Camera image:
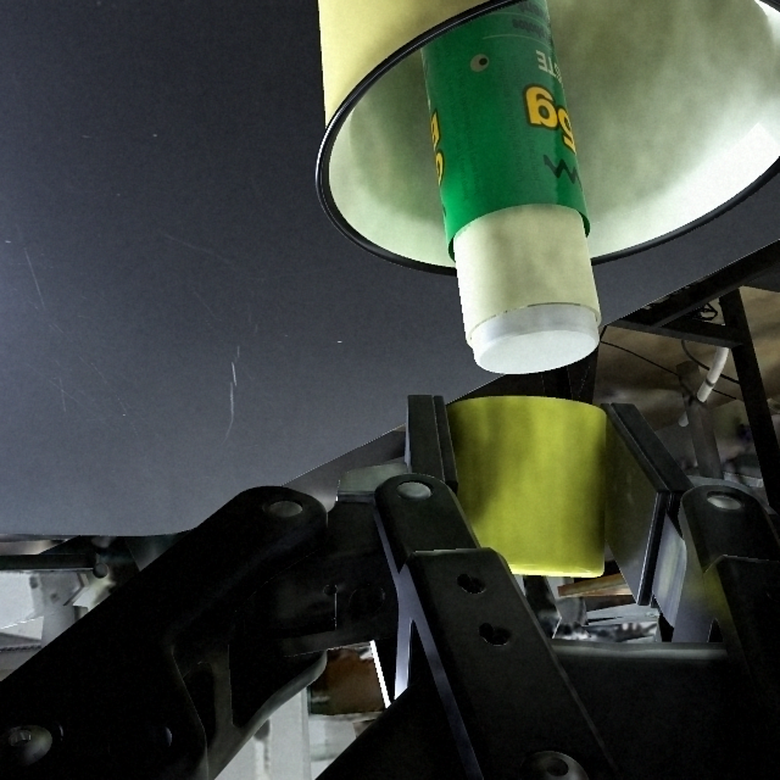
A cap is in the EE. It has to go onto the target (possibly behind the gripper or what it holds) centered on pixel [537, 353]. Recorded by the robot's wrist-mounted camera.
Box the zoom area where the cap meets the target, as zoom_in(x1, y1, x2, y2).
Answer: zoom_in(330, 230, 780, 680)
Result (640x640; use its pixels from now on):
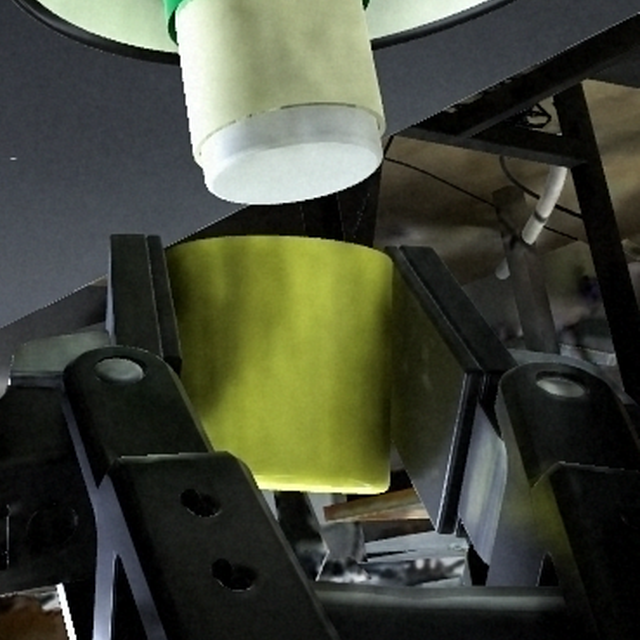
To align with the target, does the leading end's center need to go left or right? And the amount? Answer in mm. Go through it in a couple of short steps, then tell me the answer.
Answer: Leading end at (276, 260), target at (294, 175)
Gap along the axis ≈ 13.0 mm
Pushed straight on, it lands at (263, 170)
Its miss has a component of 30.1 px left
Scale that way ≈ 7.31 px/mm
Offset = 30.1 / 7.31 = 4.1 mm
Final answer: right, 4.1 mm
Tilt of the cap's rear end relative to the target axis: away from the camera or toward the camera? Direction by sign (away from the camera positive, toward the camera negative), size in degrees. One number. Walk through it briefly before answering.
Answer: If it were straight, the cap would be seen about 74° from end-on
It's seen about 78° from end-on
Its rear end leans 78 - 74 = 4° away from the camera, so its leading end points toward the camera
Final answer: 4
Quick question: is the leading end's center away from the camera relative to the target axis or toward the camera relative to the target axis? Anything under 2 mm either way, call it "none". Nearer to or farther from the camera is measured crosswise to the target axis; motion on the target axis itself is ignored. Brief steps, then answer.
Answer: Leading end at (276, 260), target at (294, 175)
Gap along the axis ≈ 13.0 mm
Pushed straight on, it lands at (263, 170)
Its miss has a component of 10.2 px toward the camera
Scale that way ≈ 2.47 px/mm
Offset = 10.2 / 2.47 = 4.1 mm
Final answer: toward
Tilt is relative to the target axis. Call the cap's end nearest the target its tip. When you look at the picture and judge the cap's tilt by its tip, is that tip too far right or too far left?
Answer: The tip is too far right.
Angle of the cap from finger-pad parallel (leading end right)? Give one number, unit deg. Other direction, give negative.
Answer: 2
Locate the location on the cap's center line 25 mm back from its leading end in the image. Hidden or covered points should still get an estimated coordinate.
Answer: (271, 449)
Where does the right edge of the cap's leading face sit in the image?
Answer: (392, 262)
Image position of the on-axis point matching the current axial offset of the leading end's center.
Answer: (308, 264)
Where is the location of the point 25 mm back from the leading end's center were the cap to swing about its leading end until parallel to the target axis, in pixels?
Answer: (305, 446)
